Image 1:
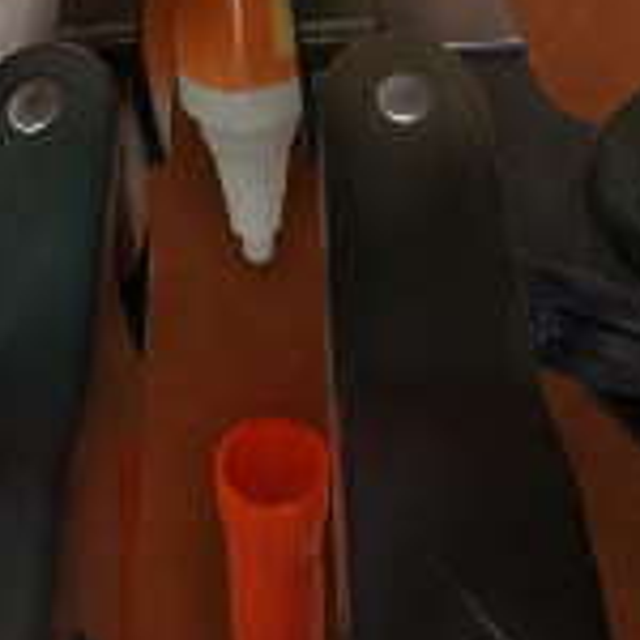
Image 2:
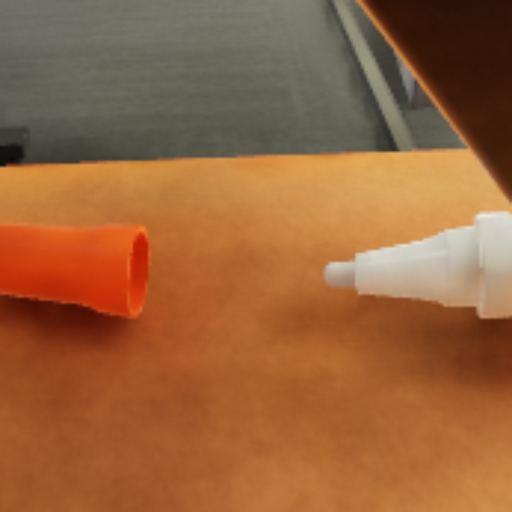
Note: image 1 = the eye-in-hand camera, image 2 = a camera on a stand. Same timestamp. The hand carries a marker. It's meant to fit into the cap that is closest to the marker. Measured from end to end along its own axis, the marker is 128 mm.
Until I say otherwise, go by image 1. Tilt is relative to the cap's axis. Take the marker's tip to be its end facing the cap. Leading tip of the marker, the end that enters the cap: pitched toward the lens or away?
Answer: Away
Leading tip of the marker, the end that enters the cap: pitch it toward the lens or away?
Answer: Toward the lens
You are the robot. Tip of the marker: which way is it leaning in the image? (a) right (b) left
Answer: a
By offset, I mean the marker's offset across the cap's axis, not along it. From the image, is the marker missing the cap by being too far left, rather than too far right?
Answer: Yes
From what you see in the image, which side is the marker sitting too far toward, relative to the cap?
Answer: The left
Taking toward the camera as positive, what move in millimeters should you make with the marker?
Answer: -1.6 mm
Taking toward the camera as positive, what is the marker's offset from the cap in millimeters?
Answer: 1.6 mm
